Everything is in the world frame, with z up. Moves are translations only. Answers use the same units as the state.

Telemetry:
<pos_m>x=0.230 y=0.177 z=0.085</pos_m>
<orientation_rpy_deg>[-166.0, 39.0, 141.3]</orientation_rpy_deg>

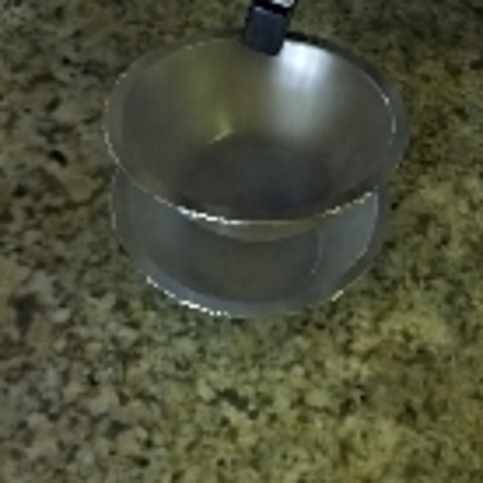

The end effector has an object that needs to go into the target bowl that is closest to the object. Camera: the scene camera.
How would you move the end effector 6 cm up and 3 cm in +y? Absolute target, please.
x=0.230 y=0.207 z=0.145

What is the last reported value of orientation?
[-166.0, 39.0, 141.3]
